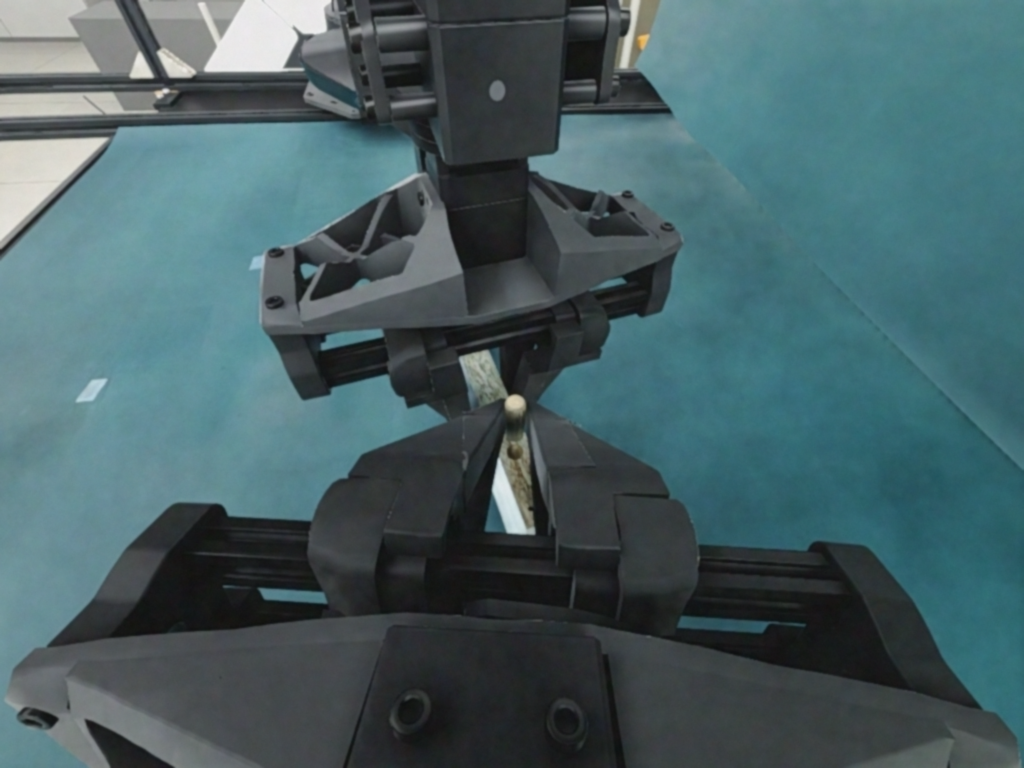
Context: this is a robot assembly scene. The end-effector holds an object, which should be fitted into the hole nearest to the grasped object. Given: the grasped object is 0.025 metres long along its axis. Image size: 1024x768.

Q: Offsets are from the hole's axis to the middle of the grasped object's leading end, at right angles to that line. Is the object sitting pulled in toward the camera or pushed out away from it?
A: Pulled in toward the camera, 2 mm.

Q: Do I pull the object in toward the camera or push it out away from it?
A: Push it out away from the camera, 2 mm.

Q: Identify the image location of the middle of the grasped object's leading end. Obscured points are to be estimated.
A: (514,436)

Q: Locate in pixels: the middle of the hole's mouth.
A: (515,451)

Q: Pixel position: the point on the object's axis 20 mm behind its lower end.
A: (515,408)

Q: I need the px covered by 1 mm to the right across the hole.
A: 2.2

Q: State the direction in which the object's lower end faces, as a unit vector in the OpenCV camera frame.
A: [-0.01, 0.63, 0.78]

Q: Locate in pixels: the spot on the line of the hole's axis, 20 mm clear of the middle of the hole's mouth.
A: (516,427)

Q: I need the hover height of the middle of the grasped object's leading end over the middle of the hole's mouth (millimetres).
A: 17 mm

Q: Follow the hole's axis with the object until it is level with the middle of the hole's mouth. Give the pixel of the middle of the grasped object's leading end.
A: (513,456)

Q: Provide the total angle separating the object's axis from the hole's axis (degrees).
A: 1.3 deg
